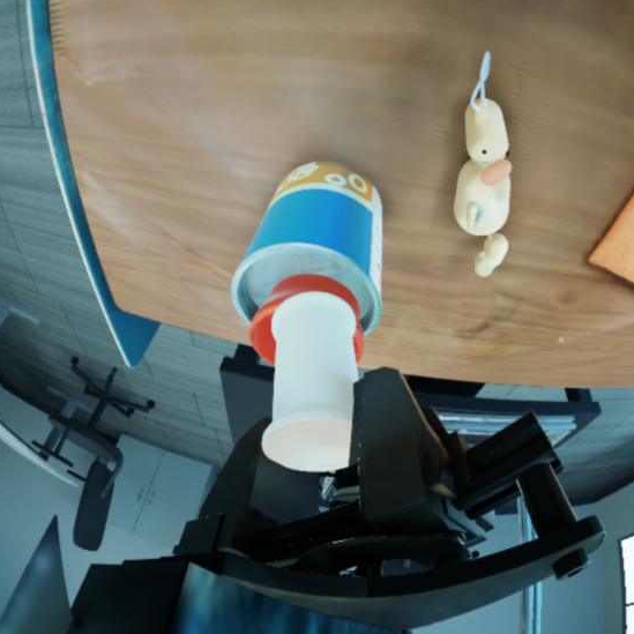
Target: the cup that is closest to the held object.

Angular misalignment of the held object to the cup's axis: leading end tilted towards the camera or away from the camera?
Away
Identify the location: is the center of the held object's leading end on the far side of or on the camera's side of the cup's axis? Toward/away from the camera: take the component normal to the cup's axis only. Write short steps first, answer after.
Leading end at (313, 324), cup at (305, 346)
Gap along the axis ≈ 5.2 mm
Pushed straight in, it lands at (315, 313)
Its miss has a component of 34.8 px towards the camera
Scale that way ≈ 1.63 px/mm
Offset = 34.8 / 1.63 = 21.3 mm
So: Camera's side
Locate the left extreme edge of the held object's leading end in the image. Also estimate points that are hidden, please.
(271, 319)
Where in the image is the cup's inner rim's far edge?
(299, 373)
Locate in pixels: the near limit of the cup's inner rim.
(312, 312)
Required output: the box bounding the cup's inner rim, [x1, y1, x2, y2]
[253, 310, 358, 375]
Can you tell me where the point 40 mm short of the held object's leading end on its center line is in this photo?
(318, 420)
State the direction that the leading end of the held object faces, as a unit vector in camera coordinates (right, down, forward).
[-0.02, -0.47, 0.88]
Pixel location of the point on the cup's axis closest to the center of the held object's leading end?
(303, 356)
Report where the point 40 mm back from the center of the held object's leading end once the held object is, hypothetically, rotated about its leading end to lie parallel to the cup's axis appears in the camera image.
(291, 427)
